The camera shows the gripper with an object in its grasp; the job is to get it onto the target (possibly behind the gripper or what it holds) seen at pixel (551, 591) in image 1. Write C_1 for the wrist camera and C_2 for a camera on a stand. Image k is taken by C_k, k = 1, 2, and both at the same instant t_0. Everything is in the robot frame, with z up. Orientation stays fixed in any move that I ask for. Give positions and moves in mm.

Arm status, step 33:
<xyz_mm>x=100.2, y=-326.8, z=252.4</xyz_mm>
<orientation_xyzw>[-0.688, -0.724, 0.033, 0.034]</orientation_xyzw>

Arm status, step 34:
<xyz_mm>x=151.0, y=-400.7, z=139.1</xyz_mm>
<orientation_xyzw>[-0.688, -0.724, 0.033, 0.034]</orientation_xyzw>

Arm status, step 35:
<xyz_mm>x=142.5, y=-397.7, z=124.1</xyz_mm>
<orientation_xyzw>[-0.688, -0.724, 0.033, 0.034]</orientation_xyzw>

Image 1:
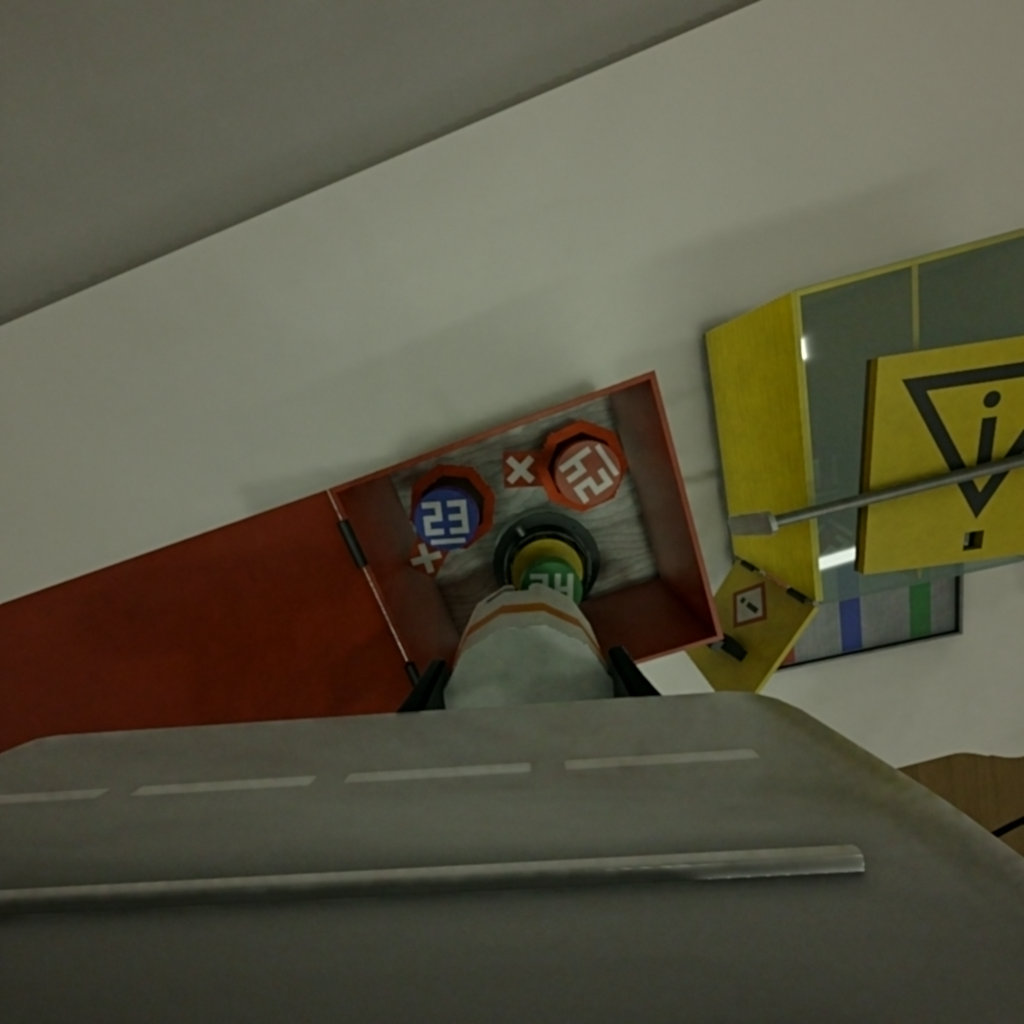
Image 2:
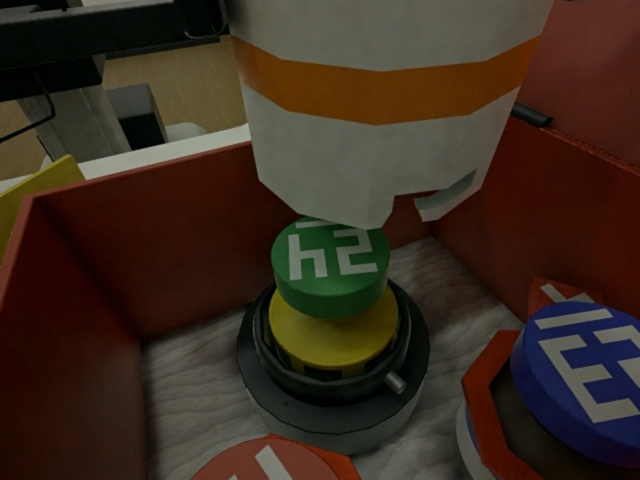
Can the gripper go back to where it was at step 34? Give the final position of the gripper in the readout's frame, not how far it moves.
x=151.0, y=-400.7, z=139.1
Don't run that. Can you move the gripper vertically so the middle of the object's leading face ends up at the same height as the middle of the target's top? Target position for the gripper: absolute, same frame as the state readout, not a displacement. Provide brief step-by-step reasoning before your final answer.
Now at x=142.5, y=-397.7, z=124.1
Move by x=0.0, y=0.0, z=-19.0
x: 142.5 + 0.0 = 142.5
y: -397.7 + 0.0 = -397.7
z: 124.1 - 19.0 = 105.1
Answer: x=142.5, y=-397.7, z=105.1
